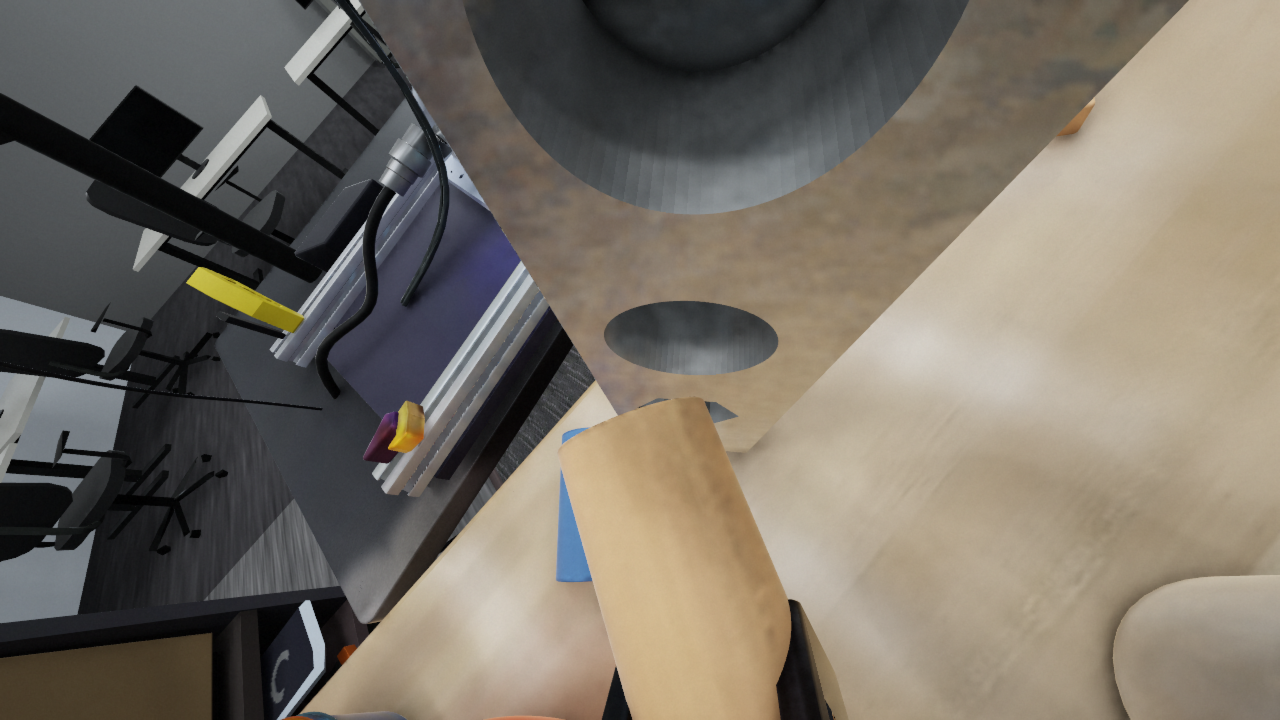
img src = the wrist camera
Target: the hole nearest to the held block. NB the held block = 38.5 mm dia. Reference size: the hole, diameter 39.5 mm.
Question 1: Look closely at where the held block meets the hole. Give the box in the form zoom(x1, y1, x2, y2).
zoom(330, 120, 930, 720)
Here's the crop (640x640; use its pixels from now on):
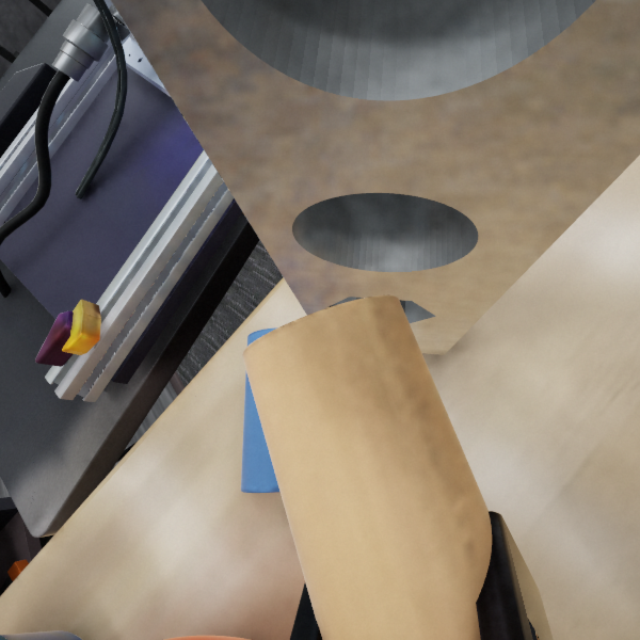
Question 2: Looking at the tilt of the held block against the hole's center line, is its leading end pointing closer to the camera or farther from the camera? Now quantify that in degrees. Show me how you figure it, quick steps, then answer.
If it were straight, the held block would be seen about 78° from end-on
It's seen about 80° from end-on
Its tail end leans 80 - 78 = 2° farther from the camera, so its leading end points closer to the camera
Final answer: 2° closer
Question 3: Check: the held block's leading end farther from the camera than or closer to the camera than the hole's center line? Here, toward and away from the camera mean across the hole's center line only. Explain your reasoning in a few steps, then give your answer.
Leading end at [321, 327], hole at [382, 240]
Gap along the axis ≈ 17.0 mm
Pushed straight in, it lands at [329, 259]
Its miss has a component of 22.9 px farther from the camera
Scale that way ≈ 1.66 px/mm
Offset = 22.9 / 1.66 = 13.8 mm
Final answer: Farther
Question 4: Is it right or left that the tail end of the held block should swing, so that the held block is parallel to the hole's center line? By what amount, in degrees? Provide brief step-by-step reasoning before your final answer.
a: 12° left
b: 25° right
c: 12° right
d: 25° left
Leading end at [321, 327]
50 mm back along its center line: [407, 570]
If it were straight, that would be at [293, 590]
The difference has a component of 112.8 px right
At about 5.28 px/mm, that's 112.8 / 5.28 = 21.4 mm
Its tail end leans asin(21.4 / 50) = 25° that way, so its leading end points left
Final answer: d
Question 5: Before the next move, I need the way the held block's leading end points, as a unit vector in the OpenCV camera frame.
[-0.34, -0.89, 0.32]
